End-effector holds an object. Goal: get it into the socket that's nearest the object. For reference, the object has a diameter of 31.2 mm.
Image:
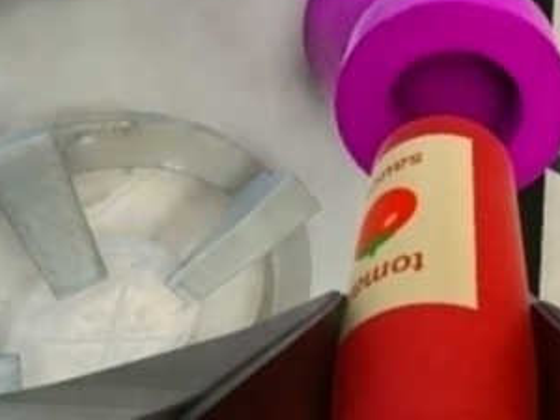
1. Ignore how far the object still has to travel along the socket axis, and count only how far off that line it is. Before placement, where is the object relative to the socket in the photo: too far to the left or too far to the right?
It's too far to the left.
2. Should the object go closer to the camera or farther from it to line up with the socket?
Farther
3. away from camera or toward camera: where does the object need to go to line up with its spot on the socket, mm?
away from camera, 2 mm
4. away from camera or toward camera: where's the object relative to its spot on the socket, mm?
toward camera, 2 mm
